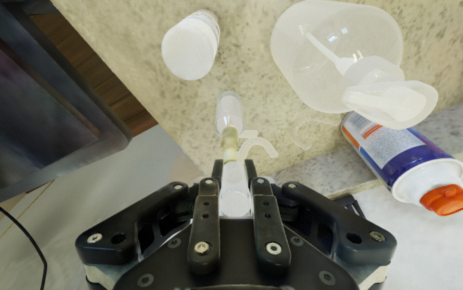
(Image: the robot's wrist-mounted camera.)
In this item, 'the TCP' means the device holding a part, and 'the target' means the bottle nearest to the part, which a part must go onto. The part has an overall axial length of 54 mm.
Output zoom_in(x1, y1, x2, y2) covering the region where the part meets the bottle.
zoom_in(170, 130, 270, 230)
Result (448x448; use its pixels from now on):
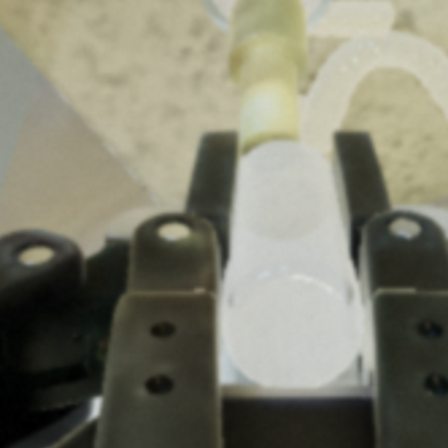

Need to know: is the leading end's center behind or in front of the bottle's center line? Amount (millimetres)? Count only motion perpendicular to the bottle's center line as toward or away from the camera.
behind, 5 mm

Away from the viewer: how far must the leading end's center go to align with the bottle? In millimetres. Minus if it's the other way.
-5

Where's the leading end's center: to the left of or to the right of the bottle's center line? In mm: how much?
right, 2 mm

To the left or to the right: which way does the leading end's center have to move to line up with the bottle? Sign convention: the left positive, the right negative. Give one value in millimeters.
2

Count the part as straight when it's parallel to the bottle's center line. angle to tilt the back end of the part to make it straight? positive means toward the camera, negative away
-24.7°

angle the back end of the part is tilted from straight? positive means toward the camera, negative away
+24.7°

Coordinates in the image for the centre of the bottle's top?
(270, 153)

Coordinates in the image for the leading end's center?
(283, 190)

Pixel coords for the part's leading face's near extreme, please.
(282, 139)

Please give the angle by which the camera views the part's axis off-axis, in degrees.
20.1 degrees

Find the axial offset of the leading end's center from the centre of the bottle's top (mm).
5 mm

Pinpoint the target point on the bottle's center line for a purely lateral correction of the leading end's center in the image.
(270, 171)

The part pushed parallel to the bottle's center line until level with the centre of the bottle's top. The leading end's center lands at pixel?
(282, 172)
